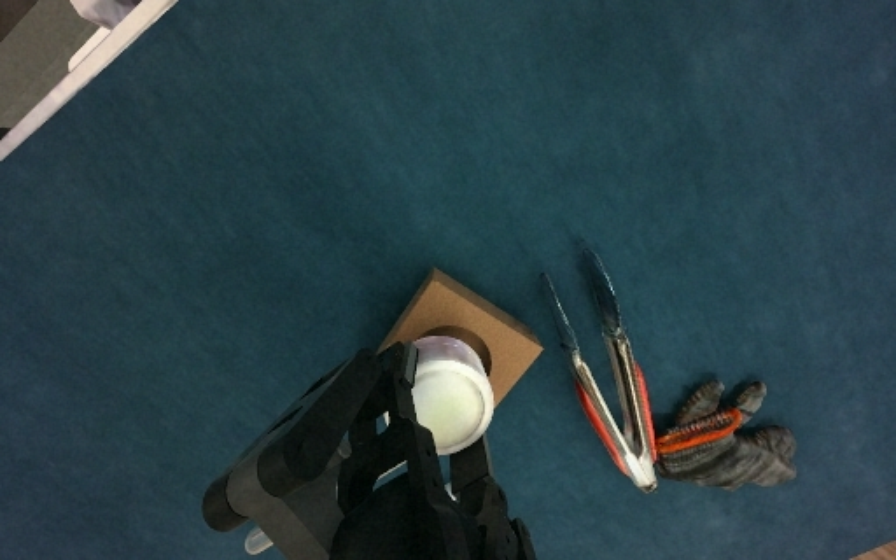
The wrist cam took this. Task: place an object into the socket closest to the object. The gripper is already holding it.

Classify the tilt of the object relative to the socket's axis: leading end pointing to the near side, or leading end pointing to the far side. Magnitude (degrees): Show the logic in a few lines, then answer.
Leading end at (436, 378)
30 mm back along its center line: (439, 409)
If it were straight, that would be at (436, 411)
The difference has a component of 2.0 px to the near side
At about 1.58 px/mm, that's 2.0 / 1.58 = 1.3 mm
Its back end leans asin(1.3 / 30) = 2° that way, so its leading end points to the far side
So: 2 degrees to the far side
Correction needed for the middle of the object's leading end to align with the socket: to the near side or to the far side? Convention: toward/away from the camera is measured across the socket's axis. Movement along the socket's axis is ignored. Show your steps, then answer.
Leading end at (436, 378), socket at (448, 365)
Gap along the axis ≈ 20.0 mm
Pushed straight in, it lands at (437, 361)
Its miss has a component of 4.1 px to the near side
Scale that way ≈ 1.28 px/mm
Offset = 4.1 / 1.28 = 3.2 mm
So: Far side
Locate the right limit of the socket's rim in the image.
(491, 364)
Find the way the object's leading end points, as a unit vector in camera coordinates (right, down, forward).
[-0.09, -0.23, 0.97]
